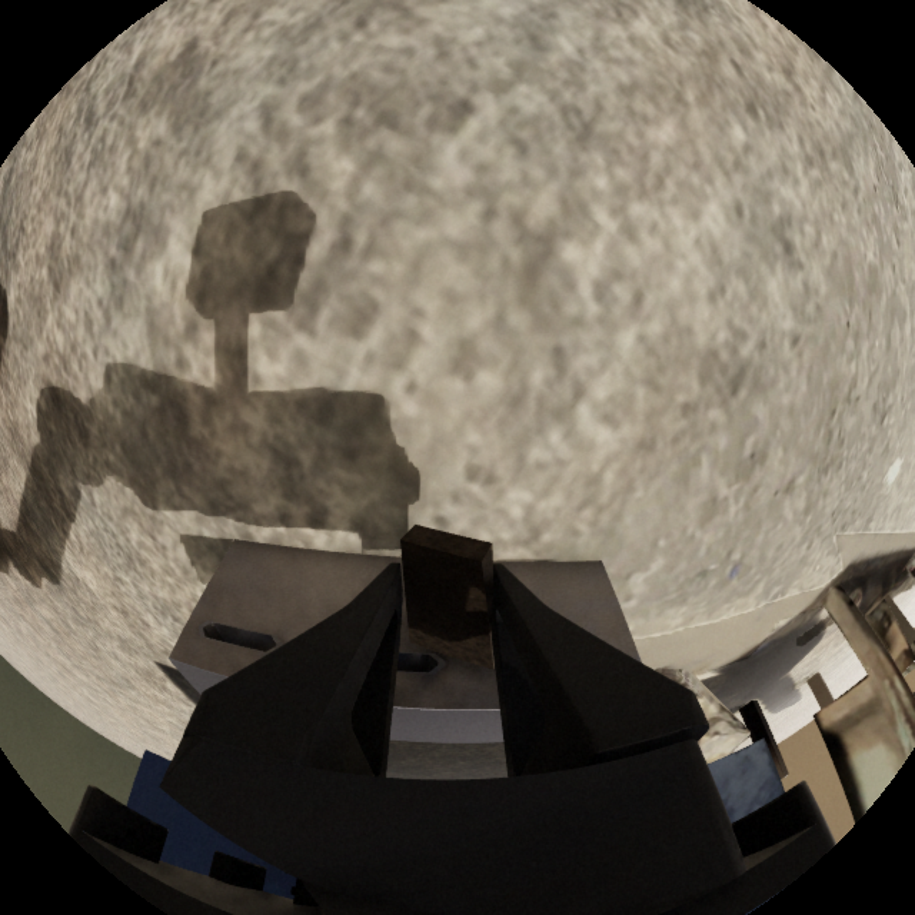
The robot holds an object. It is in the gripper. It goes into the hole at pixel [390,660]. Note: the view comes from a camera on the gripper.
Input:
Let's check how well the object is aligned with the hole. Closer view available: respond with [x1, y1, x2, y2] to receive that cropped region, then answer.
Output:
[190, 410, 560, 780]
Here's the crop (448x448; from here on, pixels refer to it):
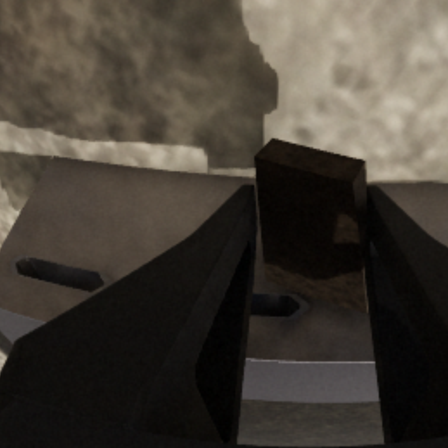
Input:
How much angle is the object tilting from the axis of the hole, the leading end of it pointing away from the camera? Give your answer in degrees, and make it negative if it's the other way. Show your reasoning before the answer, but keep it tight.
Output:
If it were straight, the object would be seen about 30° from end-on
It's seen about 34° from end-on
Its tail end leans 34 - 30 = 4° farther from the camera, so its leading end points closer to the camera
=> -4
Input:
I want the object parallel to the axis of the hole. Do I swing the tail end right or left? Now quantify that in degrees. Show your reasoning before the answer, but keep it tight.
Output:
Leading end at [315, 296]
50 mm back along its center line: [312, 179]
If it were straight, that would be at [327, 189]
The difference has a component of 14.5 px left
At about 4.27 px/mm, that's 14.5 / 4.27 = 3.4 mm
Its tail end leans asin(3.4 / 50) = 4° that way, so its leading end points right
=> 4° right
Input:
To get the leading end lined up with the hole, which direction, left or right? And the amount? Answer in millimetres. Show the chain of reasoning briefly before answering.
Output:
Leading end at [315, 296], hole at [242, 303]
Gap along the axis ≈ 5.0 mm
Pushed straight in, it lands at [314, 304]
Its miss has a component of 72.5 px right
Scale that way ≈ 3.17 px/mm
Offset = 72.5 / 3.17 = 22.9 mm
=> 22.9 mm left
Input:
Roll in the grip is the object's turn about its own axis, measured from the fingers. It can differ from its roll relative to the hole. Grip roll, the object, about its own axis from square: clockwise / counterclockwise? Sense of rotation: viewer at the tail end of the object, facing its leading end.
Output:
clockwise
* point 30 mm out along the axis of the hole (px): [235, 249]
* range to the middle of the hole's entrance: 15.0 cm
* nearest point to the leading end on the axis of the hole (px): [241, 295]
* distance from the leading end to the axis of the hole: 22.9 mm
